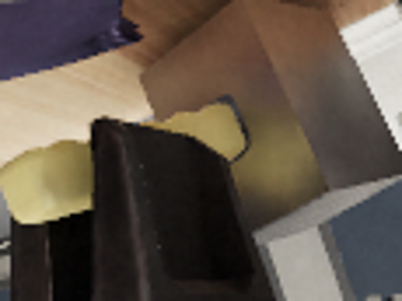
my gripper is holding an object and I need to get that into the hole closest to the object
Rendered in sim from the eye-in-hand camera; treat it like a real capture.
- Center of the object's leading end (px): x=220, y=136
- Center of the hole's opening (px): x=216, y=136
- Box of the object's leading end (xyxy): [192, 103, 249, 168]
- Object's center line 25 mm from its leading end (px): x=142, y=157
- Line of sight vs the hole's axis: 38 deg
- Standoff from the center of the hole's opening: 1.7 mm
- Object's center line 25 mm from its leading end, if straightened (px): x=139, y=140
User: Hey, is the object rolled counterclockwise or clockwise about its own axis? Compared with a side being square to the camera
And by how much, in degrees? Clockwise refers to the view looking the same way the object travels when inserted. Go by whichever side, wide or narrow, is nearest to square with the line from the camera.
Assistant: 13 deg counterclockwise
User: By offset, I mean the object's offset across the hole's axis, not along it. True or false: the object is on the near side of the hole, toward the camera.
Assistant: True
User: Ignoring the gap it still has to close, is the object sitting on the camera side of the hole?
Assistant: Yes
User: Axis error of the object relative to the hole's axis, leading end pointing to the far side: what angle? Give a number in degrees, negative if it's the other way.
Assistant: 1
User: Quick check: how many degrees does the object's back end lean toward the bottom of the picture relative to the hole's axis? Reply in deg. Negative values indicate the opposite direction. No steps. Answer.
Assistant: 8
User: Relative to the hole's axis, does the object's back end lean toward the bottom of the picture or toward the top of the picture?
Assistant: Down
